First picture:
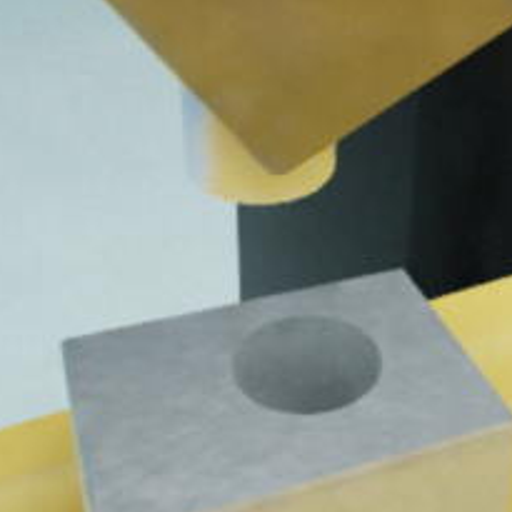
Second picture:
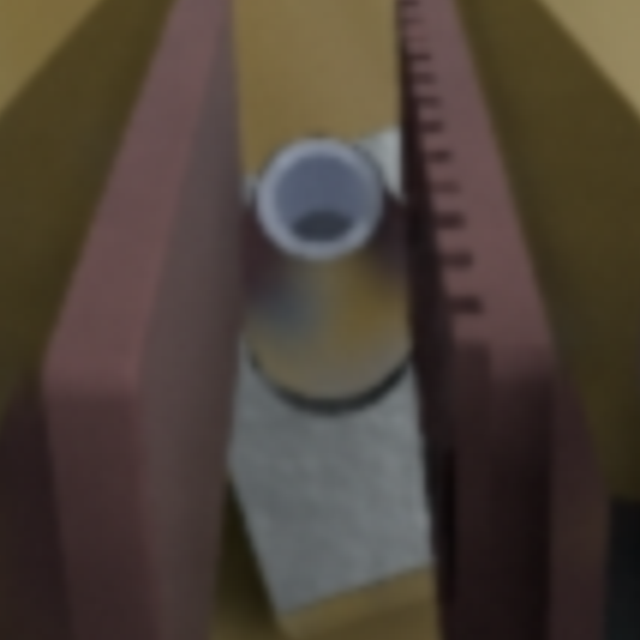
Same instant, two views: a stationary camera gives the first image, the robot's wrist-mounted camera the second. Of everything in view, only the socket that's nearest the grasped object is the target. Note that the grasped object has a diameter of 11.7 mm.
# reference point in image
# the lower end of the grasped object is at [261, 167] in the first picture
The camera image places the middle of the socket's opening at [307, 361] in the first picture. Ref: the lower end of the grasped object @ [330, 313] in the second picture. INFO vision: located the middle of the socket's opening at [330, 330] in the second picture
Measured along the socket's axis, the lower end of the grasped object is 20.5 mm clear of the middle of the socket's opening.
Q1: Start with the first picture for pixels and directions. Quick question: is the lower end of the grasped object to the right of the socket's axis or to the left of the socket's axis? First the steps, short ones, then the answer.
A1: Lower end at [261, 167], socket at [307, 361]
Gap along the axis ≈ 20.5 mm
Pushed straight in, it lands at [264, 368]
Its miss has a component of 43.2 px to the left
Scale that way ≈ 11.14 px/mm
Offset = 43.2 / 11.14 = 3.9 mm
Final answer: left
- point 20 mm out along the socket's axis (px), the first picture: [309, 168]
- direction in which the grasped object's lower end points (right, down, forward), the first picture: [-0.07, 0.88, 0.47]
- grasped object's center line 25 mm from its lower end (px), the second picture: [319, 197]
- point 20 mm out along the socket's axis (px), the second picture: [319, 260]
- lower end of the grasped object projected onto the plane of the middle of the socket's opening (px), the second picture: [340, 378]

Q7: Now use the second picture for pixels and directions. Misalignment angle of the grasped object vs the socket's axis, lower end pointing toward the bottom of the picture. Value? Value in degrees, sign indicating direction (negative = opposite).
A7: 0
